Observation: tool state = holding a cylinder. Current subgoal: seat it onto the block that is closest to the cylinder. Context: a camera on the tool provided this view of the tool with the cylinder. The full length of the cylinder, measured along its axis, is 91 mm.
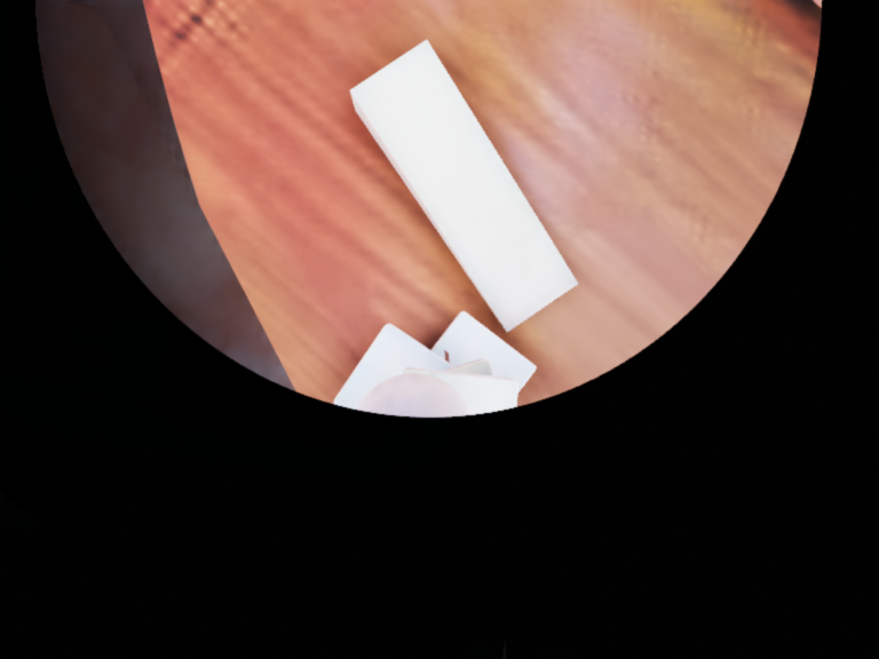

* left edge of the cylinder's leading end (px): (351, 434)
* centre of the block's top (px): (455, 434)
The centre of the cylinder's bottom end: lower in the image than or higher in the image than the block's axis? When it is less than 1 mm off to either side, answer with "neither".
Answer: neither
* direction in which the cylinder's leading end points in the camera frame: [-0.03, -0.04, 1.00]
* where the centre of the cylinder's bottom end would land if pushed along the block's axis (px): (414, 433)
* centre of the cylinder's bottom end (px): (413, 434)
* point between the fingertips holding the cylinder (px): (411, 497)
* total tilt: 3°
